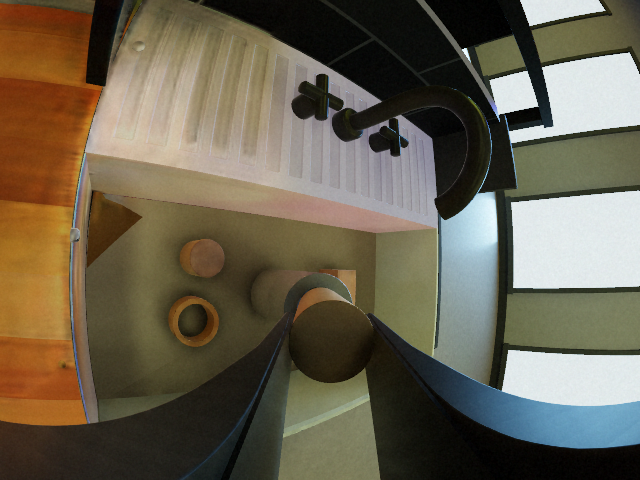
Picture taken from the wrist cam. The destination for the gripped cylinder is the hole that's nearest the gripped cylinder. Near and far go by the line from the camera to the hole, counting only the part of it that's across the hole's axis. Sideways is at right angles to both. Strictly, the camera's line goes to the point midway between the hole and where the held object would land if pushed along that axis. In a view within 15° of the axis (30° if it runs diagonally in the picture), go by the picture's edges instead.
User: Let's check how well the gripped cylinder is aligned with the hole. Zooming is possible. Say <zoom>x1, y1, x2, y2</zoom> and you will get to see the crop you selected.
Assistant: <zoom>240, 200, 490, 450</zoom>
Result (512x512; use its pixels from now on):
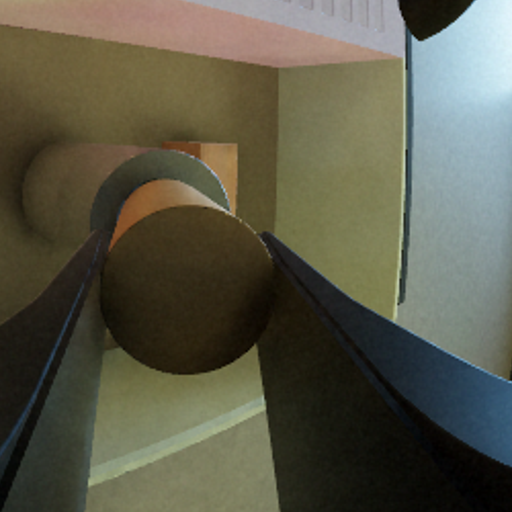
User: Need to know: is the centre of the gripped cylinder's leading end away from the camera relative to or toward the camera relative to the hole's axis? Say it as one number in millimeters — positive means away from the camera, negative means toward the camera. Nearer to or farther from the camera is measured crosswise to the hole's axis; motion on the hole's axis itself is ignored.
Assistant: -0.3
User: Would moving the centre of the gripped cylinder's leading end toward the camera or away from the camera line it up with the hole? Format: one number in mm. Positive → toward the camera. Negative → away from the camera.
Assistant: -0.3
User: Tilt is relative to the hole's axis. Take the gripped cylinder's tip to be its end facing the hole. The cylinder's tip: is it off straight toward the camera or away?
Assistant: Away, by 15°.
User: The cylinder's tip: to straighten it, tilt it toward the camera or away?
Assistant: Toward, by 15°.
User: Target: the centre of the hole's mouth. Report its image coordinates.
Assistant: [162, 224]
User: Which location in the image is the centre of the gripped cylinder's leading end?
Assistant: [165, 225]
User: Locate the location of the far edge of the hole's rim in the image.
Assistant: [201, 242]
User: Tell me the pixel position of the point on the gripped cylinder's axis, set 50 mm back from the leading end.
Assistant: [174, 252]
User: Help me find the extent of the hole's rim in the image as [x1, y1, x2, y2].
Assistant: [116, 177, 206, 270]
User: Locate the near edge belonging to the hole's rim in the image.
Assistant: [121, 204]
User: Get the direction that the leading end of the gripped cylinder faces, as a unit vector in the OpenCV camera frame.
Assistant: [-0.04, 0.12, 0.99]
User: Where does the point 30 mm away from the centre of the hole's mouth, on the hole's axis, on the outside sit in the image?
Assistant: [195, 240]
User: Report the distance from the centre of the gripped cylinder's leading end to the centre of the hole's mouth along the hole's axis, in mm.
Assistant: 4.2 mm
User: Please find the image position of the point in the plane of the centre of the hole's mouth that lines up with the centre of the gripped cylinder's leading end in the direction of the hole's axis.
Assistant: [161, 223]
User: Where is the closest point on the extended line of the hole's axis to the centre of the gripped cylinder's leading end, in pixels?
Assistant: [166, 226]
